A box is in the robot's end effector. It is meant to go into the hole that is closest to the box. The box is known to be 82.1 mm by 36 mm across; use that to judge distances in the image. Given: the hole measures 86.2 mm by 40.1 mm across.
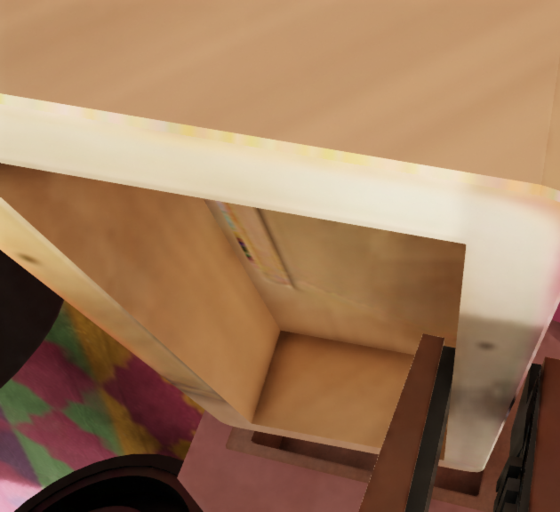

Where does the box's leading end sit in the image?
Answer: (365, 393)
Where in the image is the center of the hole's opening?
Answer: (375, 413)
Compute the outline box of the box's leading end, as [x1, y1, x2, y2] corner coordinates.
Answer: [230, 320, 492, 473]
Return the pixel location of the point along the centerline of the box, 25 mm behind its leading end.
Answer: (357, 370)
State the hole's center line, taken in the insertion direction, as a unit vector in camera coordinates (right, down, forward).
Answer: [0.12, 0.47, 0.88]
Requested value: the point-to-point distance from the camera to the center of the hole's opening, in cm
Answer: 25.5 cm
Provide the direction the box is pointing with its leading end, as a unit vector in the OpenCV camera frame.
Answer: [-0.03, 0.44, 0.90]
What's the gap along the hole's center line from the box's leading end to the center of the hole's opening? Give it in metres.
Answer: 0.033 m
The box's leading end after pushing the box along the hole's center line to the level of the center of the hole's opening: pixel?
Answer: (386, 419)
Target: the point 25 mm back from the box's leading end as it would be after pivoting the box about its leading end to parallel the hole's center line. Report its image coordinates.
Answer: (344, 368)
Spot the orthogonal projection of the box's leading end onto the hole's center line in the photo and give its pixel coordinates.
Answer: (353, 386)
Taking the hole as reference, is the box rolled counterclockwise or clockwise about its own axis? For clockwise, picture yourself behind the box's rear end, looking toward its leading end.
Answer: Counterclockwise
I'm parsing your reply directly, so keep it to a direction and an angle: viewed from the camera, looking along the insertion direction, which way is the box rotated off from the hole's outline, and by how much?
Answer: counterclockwise 4°
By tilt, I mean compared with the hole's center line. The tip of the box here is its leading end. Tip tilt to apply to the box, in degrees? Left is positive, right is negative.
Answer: -9°
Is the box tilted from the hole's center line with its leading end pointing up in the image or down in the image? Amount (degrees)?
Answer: Up, 2°
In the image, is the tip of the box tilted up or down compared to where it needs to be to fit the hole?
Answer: up
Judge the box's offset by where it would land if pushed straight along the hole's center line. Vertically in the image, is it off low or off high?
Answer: Low
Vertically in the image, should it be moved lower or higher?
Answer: Higher
